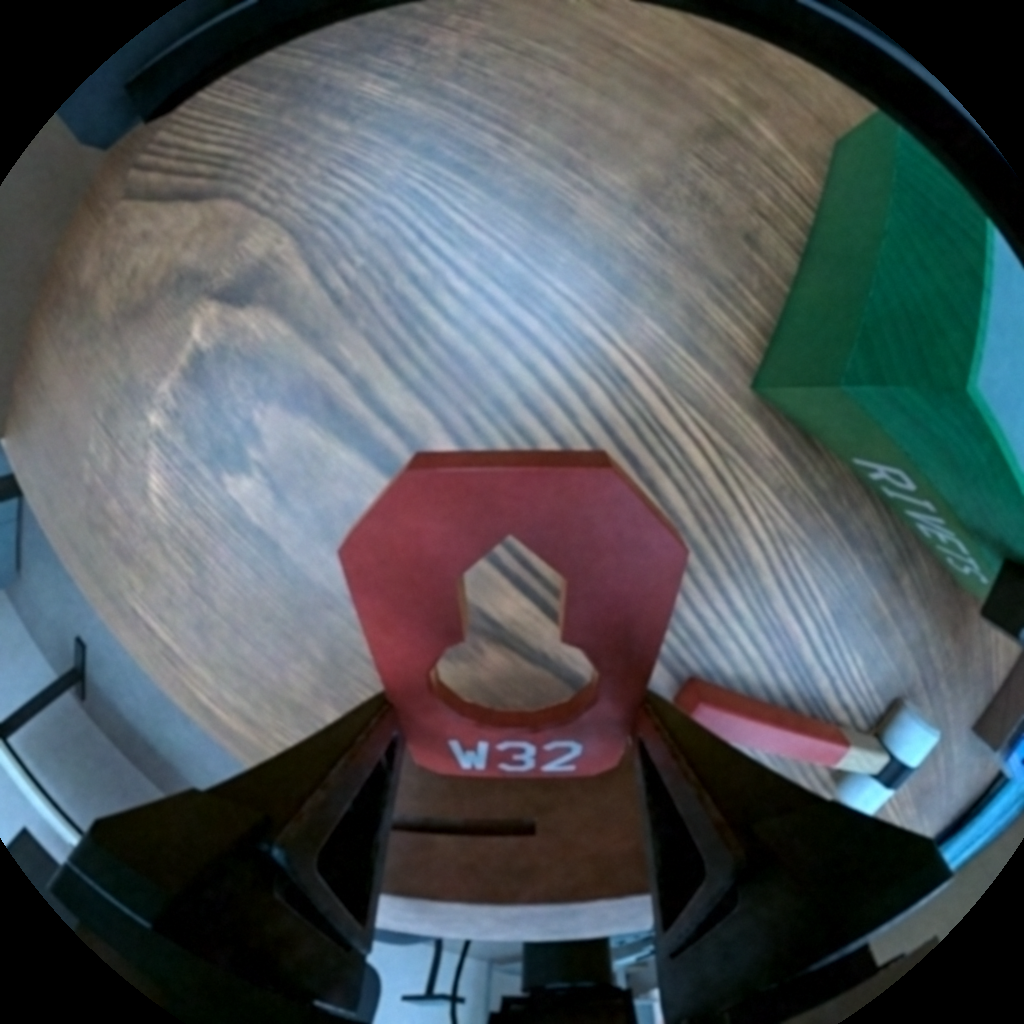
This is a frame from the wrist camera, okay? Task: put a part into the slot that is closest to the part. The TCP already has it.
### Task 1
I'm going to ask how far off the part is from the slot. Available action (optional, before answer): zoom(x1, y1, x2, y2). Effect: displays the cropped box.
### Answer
zoom(210, 360, 810, 960)
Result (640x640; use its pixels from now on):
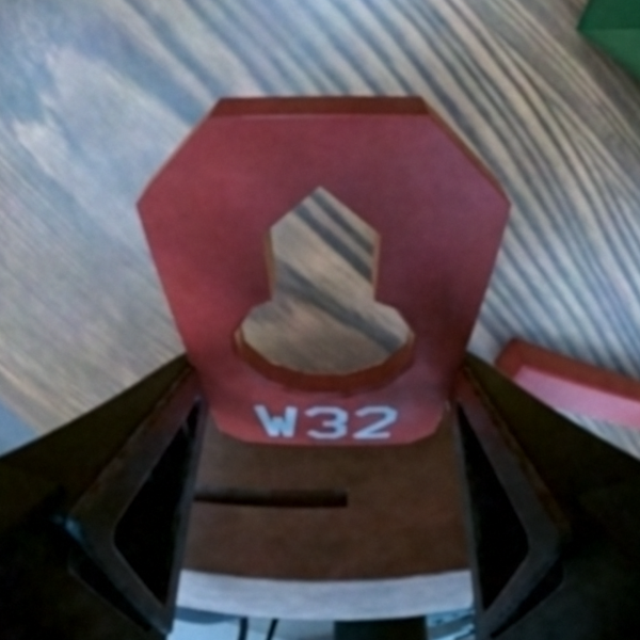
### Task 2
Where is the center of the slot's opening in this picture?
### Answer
[259, 497]
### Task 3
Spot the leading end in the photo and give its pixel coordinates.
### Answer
[326, 434]
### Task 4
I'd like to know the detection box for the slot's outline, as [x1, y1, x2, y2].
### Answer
[174, 482, 348, 507]
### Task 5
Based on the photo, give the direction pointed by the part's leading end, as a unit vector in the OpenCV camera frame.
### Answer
[0.02, 0.86, 0.51]
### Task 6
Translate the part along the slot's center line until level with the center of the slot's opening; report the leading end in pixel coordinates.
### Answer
[337, 495]
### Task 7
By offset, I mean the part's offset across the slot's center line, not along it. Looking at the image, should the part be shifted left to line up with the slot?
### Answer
Yes
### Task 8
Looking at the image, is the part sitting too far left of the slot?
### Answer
No
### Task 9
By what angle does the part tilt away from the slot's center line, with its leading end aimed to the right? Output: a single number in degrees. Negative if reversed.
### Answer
-1
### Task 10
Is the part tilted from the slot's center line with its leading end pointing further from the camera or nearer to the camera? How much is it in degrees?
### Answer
17 degrees further
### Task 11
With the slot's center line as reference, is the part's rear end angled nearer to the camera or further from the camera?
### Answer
nearer
